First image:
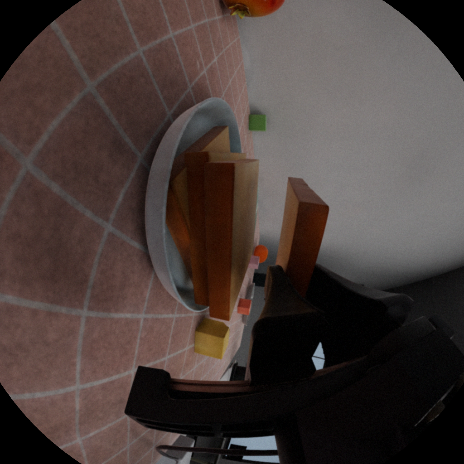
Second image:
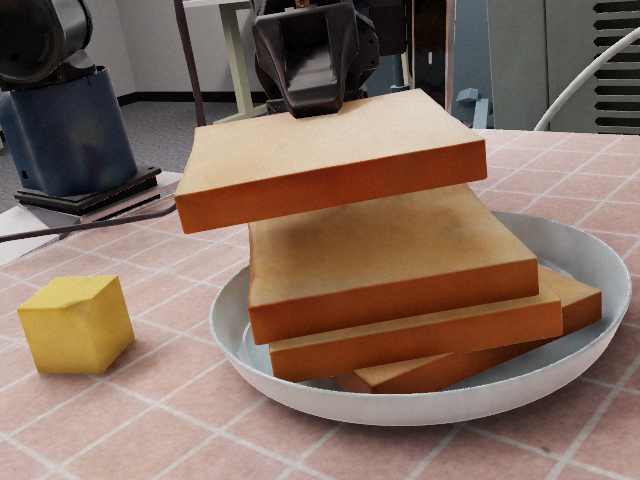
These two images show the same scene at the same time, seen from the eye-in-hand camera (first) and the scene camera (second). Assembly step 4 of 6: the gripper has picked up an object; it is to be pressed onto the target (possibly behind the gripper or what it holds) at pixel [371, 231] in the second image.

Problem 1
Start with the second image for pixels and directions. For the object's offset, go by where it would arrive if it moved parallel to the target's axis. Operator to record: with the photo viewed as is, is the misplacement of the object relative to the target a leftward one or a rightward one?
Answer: Leftward
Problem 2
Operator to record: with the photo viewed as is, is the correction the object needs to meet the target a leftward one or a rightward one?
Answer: Rightward
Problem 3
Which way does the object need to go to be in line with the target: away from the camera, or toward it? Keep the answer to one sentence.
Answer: It needs to go toward the camera.
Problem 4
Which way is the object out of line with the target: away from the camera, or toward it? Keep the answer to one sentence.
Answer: It is out of line away from the camera.
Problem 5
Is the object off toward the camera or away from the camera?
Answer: away from the camera
